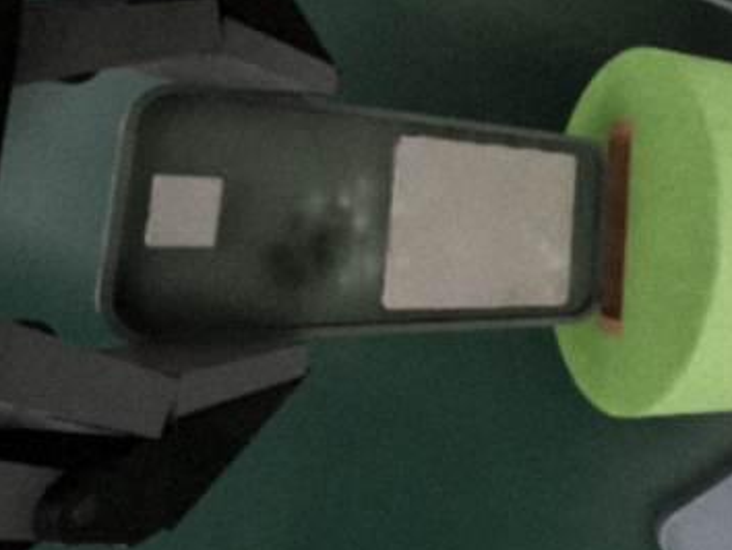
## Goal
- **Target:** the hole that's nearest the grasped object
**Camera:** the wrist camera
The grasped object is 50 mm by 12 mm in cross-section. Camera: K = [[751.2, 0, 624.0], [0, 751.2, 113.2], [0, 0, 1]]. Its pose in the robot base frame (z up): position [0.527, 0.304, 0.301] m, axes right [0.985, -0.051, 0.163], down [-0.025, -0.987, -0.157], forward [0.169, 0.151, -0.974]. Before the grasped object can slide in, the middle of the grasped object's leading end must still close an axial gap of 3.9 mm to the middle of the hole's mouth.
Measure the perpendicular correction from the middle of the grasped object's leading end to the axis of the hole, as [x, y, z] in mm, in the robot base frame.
[1.9, 1.6, 4.8]

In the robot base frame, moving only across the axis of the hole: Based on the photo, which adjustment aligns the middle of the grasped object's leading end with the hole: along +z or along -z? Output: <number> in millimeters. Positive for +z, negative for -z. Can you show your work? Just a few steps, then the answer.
Move down in the image ≈ -1.9 mm, along [-0.12, -0.99, -0.02]
Move farther from the camera ≈ -5.0 mm, along [-0.33, 0.06, -0.94]
z: -1.9 × -0.02 + -5.0 × -0.94 = 4.7 mm
Answer: +4.7

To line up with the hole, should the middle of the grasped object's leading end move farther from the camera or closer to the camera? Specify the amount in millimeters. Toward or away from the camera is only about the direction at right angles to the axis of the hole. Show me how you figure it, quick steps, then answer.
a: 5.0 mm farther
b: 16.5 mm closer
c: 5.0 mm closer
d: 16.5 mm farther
Leading end at [593, 229], hole at [614, 224]
Gap along the axis ≈ 3.9 mm
Pushed straight in, it lands at [606, 230]
Its miss has a component of 8.2 px farther from the camera
Scale that way ≈ 1.64 px/mm
Offset = 8.2 / 1.64 = 5.0 mm
Answer: c

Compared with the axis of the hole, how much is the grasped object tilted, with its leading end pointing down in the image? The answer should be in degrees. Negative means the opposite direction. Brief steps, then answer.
Leading end at [593, 229]
50 mm back along its center line: [427, 221]
If it were straight, that would be at [415, 217]
The difference has a component of 3.1 px down in the image
At about 4.11 px/mm, that's 3.1 / 4.11 = 0.8 mm
Its tail end leans asin(0.8 / 50) = 1° that way, so its leading end points up in the image
Answer: -1

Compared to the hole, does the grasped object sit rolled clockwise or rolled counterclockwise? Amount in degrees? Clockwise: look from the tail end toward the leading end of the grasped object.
Clockwise, 1°

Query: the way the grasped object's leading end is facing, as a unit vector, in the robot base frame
[0.87, -0.08, -0.49]

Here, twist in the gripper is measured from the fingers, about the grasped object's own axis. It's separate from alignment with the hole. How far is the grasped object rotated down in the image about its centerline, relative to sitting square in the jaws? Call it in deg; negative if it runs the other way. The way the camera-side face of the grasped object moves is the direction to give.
+1

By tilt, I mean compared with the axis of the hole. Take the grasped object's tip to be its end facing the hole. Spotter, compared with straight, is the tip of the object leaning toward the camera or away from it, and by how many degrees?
Away from the camera, 10°

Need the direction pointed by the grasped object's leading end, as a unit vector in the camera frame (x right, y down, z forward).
[0.78, 0.13, 0.61]

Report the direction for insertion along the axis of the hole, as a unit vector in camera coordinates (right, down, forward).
[0.88, 0.13, 0.46]

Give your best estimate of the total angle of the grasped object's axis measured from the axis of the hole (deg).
10°
